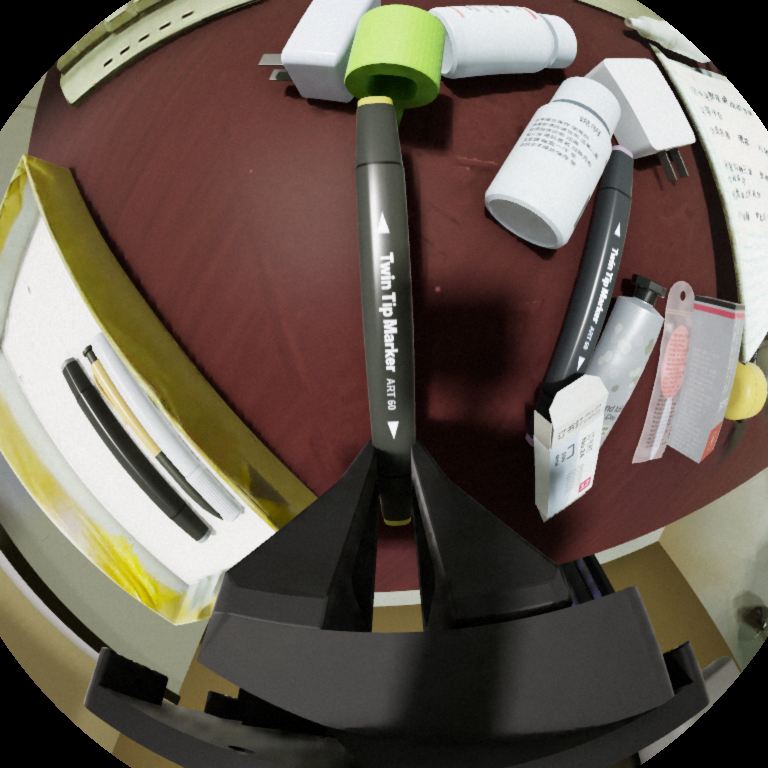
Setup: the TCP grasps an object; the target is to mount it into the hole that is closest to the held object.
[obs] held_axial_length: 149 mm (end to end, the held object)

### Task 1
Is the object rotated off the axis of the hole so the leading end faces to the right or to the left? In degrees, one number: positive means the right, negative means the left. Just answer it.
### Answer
-10.4
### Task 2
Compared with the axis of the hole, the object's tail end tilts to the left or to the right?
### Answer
right
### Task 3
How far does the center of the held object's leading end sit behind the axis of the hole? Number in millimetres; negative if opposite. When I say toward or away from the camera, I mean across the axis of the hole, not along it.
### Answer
4.0
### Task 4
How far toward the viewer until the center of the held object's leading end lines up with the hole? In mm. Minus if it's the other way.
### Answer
4.0
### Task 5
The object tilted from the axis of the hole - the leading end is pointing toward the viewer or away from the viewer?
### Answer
away
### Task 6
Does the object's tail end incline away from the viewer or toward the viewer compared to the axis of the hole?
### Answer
toward
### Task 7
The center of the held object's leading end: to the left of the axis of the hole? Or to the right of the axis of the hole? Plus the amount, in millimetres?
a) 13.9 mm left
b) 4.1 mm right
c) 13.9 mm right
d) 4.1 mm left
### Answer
d
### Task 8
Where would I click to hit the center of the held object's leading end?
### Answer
x=375, y=103
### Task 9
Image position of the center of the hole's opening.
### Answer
x=391, y=88
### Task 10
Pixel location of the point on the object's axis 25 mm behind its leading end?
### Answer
x=379, y=169
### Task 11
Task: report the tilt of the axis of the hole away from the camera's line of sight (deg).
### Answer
56.9
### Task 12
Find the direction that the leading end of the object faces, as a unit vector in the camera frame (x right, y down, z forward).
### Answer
[-0.06, -0.95, -0.32]
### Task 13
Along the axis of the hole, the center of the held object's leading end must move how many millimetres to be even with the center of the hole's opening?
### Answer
4.8 mm
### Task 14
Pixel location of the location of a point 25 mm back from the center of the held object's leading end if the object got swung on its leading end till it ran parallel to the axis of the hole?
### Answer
x=364, y=169
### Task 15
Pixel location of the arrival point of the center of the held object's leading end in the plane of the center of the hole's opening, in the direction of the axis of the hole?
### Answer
x=377, y=92
